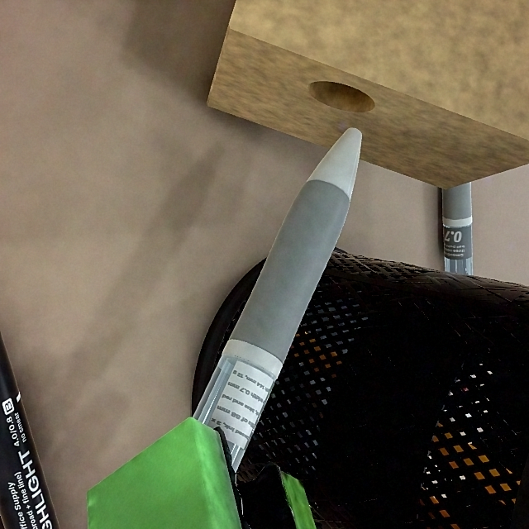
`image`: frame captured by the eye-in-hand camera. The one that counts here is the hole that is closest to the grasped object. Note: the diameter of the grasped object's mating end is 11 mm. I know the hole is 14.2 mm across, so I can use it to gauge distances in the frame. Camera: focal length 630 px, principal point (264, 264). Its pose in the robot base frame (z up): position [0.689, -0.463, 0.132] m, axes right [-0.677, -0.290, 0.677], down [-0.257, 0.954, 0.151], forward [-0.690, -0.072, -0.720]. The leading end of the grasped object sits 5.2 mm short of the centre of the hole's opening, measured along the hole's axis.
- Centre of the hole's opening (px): (340, 97)
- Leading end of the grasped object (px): (354, 132)
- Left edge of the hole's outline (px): (306, 87)
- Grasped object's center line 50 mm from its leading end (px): (255, 350)
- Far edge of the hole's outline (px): (337, 109)
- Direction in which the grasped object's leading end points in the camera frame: [0.40, -0.85, 0.34]
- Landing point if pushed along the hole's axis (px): (361, 108)
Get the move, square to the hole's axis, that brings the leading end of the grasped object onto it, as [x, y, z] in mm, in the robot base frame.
[5.6, 0.0, -1.3]
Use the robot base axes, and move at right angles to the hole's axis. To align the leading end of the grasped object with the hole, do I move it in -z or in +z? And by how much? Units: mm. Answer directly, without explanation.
-z, 1.3 mm
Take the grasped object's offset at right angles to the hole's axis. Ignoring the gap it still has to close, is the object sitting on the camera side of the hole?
No
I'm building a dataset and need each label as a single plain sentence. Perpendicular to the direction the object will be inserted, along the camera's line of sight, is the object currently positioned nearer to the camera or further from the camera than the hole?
It is positioned further from the camera.
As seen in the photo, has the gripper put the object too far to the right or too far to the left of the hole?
It has put it too far to the right.
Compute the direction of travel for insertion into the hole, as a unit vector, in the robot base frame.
[0.00, -1.00, 0.00]
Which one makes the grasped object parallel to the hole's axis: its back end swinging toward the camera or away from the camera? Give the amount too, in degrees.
Away, 16°
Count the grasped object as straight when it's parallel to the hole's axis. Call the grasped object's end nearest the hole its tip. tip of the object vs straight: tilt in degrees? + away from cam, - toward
+16°
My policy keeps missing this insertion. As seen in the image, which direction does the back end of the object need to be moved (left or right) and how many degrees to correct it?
Right, 7 degrees
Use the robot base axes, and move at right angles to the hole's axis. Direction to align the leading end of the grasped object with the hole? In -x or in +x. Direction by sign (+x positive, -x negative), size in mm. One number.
+5.6
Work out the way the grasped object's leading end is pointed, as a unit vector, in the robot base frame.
[-0.29, -0.95, -0.10]
